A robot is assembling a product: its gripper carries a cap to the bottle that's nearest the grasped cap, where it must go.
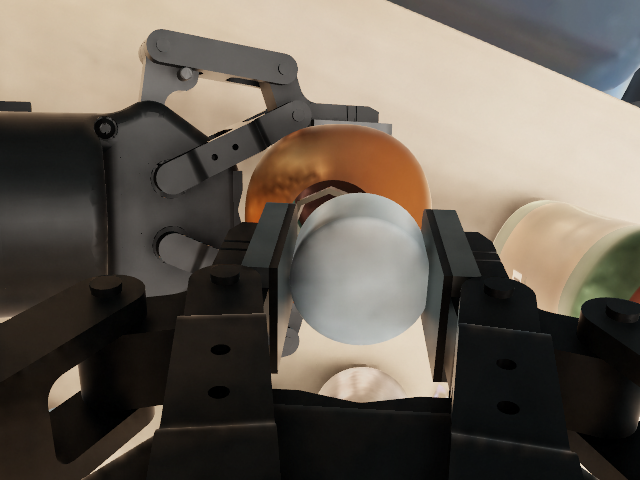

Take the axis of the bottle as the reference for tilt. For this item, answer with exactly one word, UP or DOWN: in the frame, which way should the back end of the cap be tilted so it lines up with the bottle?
UP
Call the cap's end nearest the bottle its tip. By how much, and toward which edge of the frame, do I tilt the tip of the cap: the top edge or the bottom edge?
16° toward the bottom edge
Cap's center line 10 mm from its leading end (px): (360, 271)
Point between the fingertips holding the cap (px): (358, 257)
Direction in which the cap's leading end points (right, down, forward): [0.05, -0.38, 0.92]
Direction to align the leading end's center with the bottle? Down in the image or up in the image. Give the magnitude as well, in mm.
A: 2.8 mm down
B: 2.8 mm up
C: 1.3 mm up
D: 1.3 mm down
C
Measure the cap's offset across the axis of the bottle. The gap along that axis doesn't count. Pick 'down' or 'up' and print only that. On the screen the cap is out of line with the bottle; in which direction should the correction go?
up
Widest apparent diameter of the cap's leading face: 129 px
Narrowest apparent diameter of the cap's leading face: 118 px
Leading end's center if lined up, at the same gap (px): (323, 246)
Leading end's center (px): (359, 252)
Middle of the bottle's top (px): (329, 233)
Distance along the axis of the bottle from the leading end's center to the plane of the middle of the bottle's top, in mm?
Hard to tell from nearly end-on: about 16 to 36 mm. A side view would help.
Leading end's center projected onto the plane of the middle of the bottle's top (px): (360, 238)
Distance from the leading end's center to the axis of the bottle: 8.6 mm
